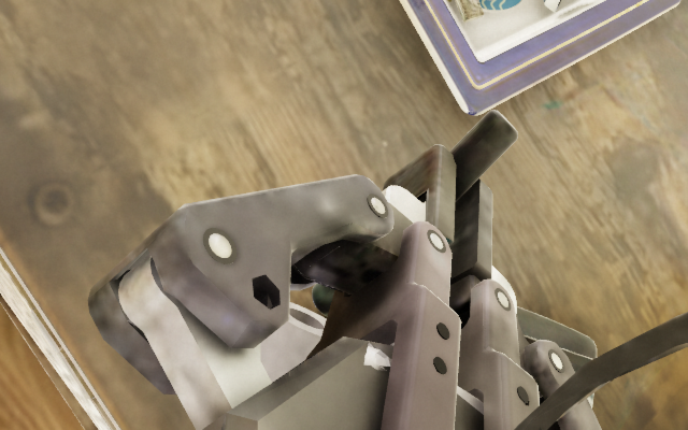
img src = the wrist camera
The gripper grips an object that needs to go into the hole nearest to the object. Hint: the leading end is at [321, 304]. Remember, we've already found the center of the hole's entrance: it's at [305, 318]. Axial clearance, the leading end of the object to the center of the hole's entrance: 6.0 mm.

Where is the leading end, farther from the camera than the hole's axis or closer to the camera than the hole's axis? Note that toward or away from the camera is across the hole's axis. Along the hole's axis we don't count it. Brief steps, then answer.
Leading end at [321, 304], hole at [305, 318]
Gap along the axis ≈ 6.0 mm
Pushed straight in, it lands at [312, 323]
Its miss has a component of 1.8 px closer to the camera
Scale that way ≈ 0.72 px/mm
Offset = 1.8 / 0.72 = 2.5 mm
=> Closer
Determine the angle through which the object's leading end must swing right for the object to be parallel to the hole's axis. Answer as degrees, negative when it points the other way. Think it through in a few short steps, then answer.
Leading end at [321, 304]
50 mm back along its center line: [446, 181]
If it were straight, that would be at [396, 144]
The difference has a component of 59.3 px right
At about 3.66 px/mm, that's 59.3 / 3.66 = 16.2 mm
Its rear end leans asin(16.2 / 50) = 19° that way, so its leading end points left
=> 19
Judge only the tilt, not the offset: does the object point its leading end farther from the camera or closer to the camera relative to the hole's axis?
Farther
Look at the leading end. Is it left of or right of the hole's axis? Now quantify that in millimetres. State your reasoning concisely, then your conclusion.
Leading end at [321, 304], hole at [305, 318]
Gap along the axis ≈ 6.0 mm
Pushed straight in, it lands at [312, 323]
Its miss has a component of 8.7 px right
Scale that way ≈ 3.5 px/mm
Offset = 8.7 / 3.5 = 2.5 mm
=> Right, 2.5 mm
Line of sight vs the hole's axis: 78°
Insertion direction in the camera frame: [-0.42, 0.90, 0.07]
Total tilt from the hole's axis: 22°
